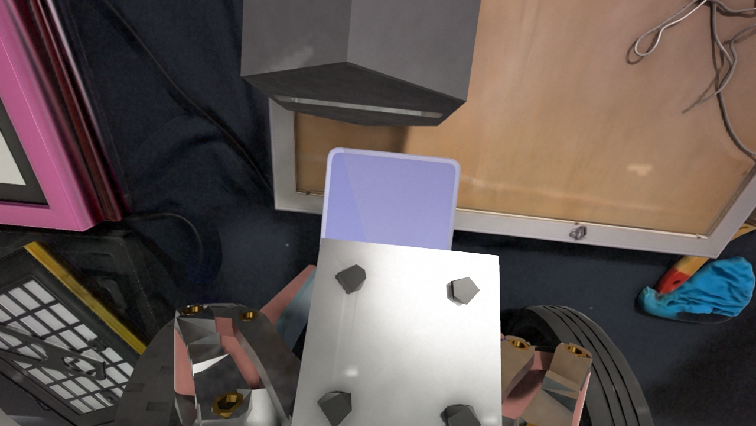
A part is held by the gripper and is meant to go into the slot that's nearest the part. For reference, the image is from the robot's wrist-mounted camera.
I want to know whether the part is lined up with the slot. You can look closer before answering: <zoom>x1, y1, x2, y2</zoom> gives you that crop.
<zoom>140, 0, 560, 420</zoom>
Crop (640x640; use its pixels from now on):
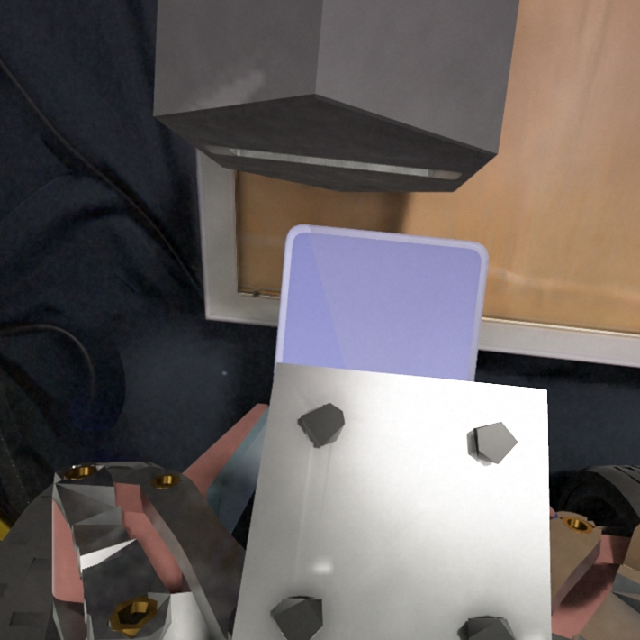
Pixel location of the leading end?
(388, 233)
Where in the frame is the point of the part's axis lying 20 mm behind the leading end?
(382, 289)
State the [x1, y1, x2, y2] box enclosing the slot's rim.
[227, 148, 436, 176]
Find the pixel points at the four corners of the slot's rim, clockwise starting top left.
(227, 148), (436, 170), (432, 176), (235, 155)
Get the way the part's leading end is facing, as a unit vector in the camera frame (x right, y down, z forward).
[0.10, -0.99, -0.07]
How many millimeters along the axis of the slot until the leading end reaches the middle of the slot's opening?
22.9 mm
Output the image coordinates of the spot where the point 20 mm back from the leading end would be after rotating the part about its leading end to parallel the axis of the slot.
(382, 289)
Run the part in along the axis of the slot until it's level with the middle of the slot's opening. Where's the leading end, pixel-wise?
(395, 167)
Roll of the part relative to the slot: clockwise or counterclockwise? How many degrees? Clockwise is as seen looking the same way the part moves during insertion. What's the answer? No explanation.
1° counterclockwise
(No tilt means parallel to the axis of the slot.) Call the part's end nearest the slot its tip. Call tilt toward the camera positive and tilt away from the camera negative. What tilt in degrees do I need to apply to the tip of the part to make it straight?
+3°
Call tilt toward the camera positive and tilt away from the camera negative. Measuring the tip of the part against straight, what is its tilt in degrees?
-3°
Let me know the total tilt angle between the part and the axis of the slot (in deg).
3
